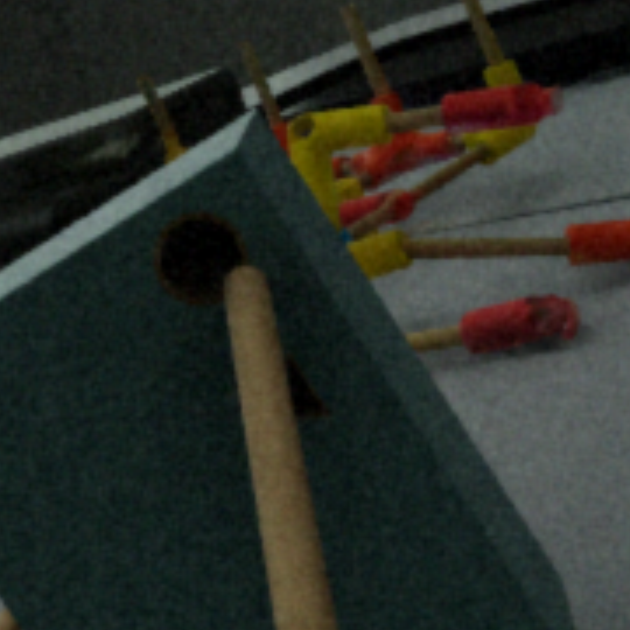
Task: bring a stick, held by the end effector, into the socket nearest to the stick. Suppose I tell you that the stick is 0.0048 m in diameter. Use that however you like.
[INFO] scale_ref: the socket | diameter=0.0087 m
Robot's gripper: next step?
Swing the stick's back end 8° left and 14° up in the image, pivoting on its leading end. Shift the stick 5 mm left and 3 mm up in the image. Then guide it straight in.
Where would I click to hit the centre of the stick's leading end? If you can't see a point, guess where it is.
(245, 285)
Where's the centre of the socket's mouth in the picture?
(200, 259)
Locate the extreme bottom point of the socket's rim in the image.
(201, 299)
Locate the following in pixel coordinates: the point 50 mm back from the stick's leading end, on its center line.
(291, 541)
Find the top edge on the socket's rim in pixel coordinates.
(200, 218)
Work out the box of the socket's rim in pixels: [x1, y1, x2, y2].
[159, 219, 241, 298]
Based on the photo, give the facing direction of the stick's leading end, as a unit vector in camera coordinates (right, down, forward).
[-0.12, -0.42, 0.90]
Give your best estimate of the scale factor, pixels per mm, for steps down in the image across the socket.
9.4
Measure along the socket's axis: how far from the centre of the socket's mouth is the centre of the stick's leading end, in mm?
Unclear from nearly end-on: about 0 to 17 mm. A look from the side would settle it.
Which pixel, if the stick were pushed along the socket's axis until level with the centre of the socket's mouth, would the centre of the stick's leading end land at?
(245, 283)
